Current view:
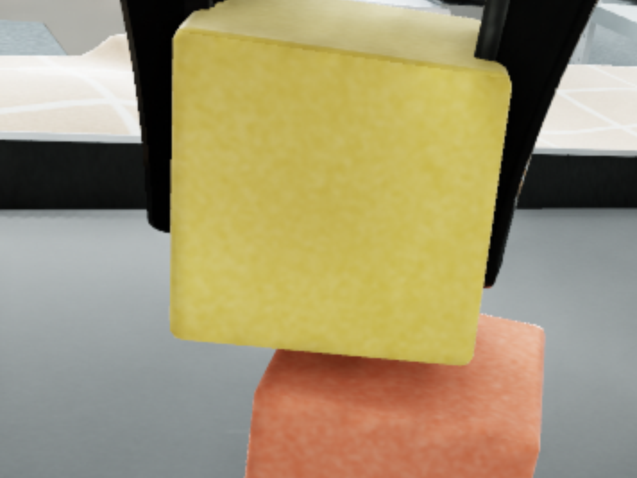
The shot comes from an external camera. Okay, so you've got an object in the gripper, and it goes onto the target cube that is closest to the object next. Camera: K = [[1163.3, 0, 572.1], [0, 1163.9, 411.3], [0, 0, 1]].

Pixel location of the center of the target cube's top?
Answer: [415, 351]
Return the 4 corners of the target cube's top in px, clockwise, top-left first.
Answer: [310, 275], [547, 322], [541, 441], [251, 387]
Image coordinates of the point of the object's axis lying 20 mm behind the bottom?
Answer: [342, 146]
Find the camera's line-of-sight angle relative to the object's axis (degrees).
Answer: 67.4°
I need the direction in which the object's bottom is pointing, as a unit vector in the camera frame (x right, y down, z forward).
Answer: [-0.17, 0.88, 0.44]
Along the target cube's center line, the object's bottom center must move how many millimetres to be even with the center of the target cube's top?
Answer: 5.1 mm
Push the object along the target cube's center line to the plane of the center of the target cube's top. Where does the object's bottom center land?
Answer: [326, 335]
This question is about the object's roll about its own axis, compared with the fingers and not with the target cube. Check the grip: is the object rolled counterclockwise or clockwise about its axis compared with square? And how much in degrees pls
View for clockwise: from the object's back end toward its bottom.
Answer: counterclockwise, 8.8°
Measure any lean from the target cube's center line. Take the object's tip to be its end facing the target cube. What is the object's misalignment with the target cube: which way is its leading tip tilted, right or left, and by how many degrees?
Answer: Right, 2.5 degrees
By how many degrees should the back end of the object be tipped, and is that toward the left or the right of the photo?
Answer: 2.5°, toward the right.
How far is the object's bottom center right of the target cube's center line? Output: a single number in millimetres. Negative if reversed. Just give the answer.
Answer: -11.7
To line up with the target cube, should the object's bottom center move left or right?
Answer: right
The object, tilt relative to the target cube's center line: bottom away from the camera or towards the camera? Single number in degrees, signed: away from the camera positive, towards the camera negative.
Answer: -2.1
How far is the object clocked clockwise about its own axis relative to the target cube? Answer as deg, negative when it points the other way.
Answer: -7.6
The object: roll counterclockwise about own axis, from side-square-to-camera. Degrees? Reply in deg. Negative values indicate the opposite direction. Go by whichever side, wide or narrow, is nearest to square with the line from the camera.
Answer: -0.8
